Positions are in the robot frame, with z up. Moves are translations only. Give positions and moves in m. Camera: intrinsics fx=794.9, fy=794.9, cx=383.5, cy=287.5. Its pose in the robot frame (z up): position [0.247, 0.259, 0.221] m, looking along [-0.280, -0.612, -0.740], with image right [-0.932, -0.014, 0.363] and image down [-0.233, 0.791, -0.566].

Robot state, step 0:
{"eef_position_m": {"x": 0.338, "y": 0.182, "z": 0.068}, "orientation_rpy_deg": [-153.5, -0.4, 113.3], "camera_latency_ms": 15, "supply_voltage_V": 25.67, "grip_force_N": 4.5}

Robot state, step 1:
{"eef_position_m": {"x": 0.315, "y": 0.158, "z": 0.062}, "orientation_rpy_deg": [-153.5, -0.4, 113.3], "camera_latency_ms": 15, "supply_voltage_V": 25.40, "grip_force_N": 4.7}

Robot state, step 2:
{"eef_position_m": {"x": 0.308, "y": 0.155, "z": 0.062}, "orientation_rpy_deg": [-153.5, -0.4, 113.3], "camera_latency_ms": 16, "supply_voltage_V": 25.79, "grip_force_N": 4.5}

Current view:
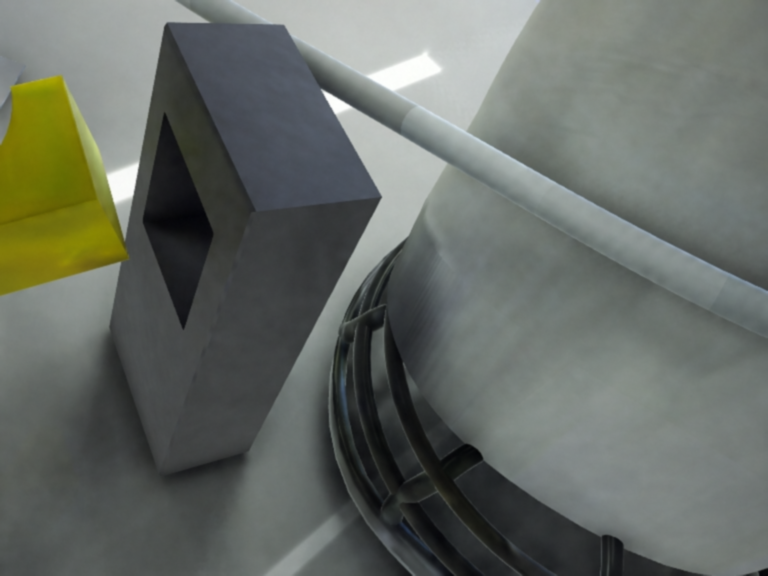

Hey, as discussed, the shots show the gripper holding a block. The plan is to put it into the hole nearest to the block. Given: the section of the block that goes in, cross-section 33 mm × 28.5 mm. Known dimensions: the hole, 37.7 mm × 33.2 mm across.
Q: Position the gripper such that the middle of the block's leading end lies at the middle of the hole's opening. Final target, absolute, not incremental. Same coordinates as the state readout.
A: {"x": 0.290, "y": 0.159, "z": 0.056}
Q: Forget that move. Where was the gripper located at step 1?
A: {"x": 0.315, "y": 0.158, "z": 0.062}
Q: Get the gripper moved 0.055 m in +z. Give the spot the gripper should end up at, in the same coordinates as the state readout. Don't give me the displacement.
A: {"x": 0.308, "y": 0.155, "z": 0.117}
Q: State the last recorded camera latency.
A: 16 ms
